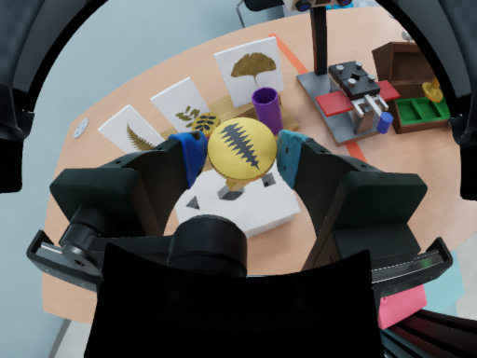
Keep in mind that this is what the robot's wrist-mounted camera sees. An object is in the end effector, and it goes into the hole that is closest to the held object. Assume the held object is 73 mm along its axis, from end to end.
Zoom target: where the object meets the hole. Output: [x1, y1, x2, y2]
[180, 120, 280, 220]
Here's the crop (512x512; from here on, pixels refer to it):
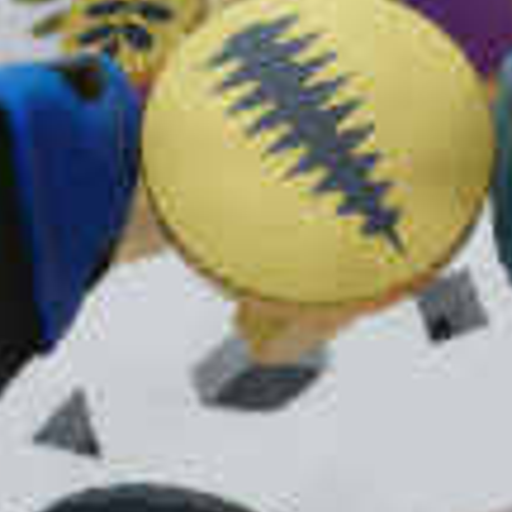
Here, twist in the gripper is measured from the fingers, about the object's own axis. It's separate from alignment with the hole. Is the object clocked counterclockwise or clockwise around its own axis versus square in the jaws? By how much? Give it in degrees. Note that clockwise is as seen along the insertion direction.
Counterclockwise, 33°
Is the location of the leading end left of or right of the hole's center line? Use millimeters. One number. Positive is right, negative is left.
10.7
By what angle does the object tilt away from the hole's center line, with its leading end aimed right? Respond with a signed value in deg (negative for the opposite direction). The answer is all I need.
1
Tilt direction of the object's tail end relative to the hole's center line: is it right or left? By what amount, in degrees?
Left, 1°
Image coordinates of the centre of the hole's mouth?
(261, 367)
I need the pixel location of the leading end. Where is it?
(316, 321)
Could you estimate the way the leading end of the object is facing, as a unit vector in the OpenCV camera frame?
[0.01, 0.30, 0.95]
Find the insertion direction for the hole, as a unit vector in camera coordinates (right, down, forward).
[0.00, 0.30, 0.95]
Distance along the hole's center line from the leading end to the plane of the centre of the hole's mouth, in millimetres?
Hard to tell when looking along the axis: probably 27 to 50 mm. A side view would settle it.
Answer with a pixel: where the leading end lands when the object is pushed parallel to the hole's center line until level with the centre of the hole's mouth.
(313, 369)
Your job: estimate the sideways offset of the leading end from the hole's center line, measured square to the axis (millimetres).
10.7 mm
